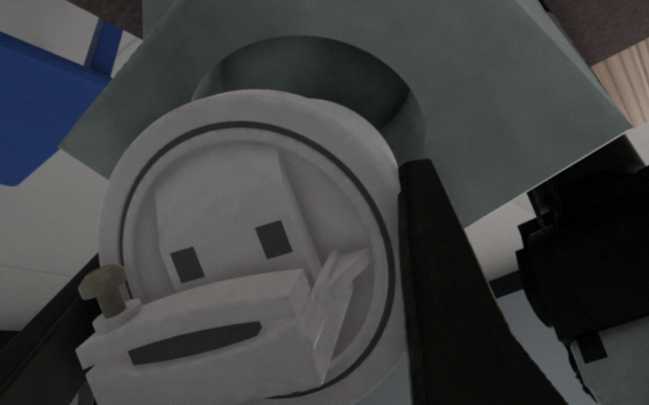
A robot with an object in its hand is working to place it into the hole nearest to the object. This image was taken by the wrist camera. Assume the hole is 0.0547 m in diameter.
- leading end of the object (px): (309, 188)
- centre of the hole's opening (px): (304, 144)
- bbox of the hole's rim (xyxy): [187, 35, 426, 230]
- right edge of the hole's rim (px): (423, 161)
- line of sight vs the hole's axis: 37.2°
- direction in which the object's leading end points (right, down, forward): [0.24, -0.13, 0.96]
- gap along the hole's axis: 11 mm
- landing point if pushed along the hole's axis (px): (313, 157)
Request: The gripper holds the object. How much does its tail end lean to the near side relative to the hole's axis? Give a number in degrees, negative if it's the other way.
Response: 23.2
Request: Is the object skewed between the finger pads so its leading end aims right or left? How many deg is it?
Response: right, 0.2°
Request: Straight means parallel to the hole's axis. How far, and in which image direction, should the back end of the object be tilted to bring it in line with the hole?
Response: 11.6° to the right
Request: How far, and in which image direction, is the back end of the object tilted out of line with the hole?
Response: 11.6° to the left
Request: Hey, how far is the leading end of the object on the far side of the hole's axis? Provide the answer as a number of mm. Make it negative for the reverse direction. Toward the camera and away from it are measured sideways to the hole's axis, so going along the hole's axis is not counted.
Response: 3
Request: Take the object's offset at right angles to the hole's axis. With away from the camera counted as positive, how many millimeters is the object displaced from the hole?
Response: 3 mm
